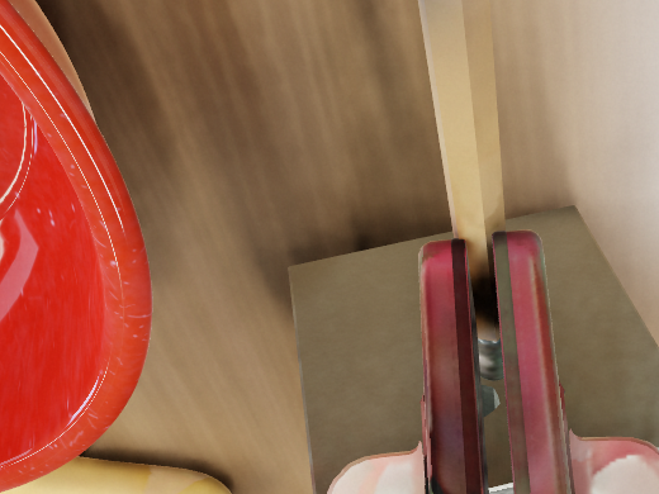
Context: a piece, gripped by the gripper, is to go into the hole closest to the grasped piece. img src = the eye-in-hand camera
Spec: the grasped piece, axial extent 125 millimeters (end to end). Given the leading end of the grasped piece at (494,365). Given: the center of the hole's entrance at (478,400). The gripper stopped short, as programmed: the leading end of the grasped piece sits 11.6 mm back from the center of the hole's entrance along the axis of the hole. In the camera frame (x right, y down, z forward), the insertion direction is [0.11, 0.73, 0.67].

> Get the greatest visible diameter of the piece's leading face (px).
40
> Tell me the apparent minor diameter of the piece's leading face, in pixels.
34
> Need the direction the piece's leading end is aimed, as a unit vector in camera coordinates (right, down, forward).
[0.12, 0.60, 0.79]
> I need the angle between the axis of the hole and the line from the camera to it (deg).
39
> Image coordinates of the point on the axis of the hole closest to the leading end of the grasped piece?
(473,357)
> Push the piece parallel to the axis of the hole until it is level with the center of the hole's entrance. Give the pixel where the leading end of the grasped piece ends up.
(497,408)
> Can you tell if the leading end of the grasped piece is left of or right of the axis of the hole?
right
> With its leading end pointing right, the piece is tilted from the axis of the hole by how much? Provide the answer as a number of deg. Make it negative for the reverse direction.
1
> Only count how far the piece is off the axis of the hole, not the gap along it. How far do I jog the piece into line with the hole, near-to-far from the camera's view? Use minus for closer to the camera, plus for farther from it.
+2.2 mm
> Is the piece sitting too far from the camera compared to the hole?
No
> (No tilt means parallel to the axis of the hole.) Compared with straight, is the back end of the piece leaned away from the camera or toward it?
Toward the camera
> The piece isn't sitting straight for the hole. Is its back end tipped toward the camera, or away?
Toward
